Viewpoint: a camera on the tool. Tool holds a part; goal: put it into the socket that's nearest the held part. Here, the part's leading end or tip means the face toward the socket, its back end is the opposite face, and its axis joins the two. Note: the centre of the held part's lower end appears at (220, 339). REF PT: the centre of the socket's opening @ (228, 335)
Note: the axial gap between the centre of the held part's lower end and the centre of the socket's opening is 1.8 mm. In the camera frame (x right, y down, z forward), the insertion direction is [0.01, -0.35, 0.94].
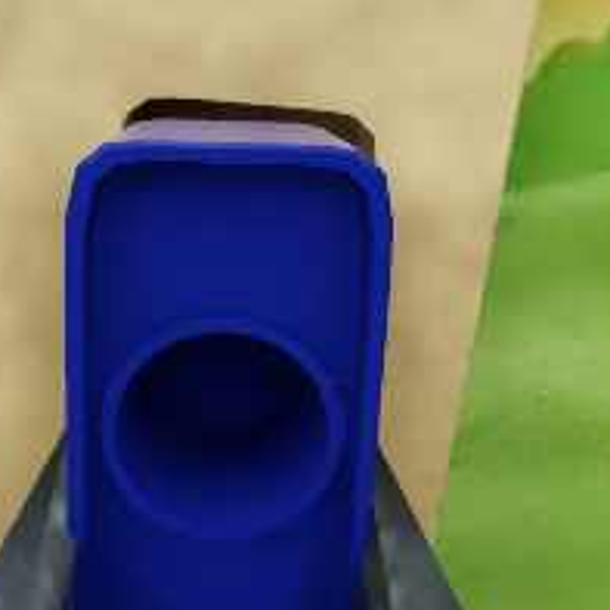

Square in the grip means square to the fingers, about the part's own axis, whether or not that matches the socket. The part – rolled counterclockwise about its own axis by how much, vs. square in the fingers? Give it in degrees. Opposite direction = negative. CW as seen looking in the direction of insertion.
1
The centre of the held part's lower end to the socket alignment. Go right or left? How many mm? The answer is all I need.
Right, 0.9 mm
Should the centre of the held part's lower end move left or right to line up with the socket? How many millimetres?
Right, 0.9 mm
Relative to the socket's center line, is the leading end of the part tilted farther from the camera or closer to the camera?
Farther
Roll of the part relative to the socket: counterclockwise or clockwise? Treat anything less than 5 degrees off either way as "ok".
ok
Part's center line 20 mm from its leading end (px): (221, 417)
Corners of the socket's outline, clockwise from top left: (116, 91), (388, 115), (323, 541), (93, 522)
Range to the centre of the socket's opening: 10.4 cm
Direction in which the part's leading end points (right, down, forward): [0.01, -0.28, 0.96]
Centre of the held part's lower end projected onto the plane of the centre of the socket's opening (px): (220, 333)
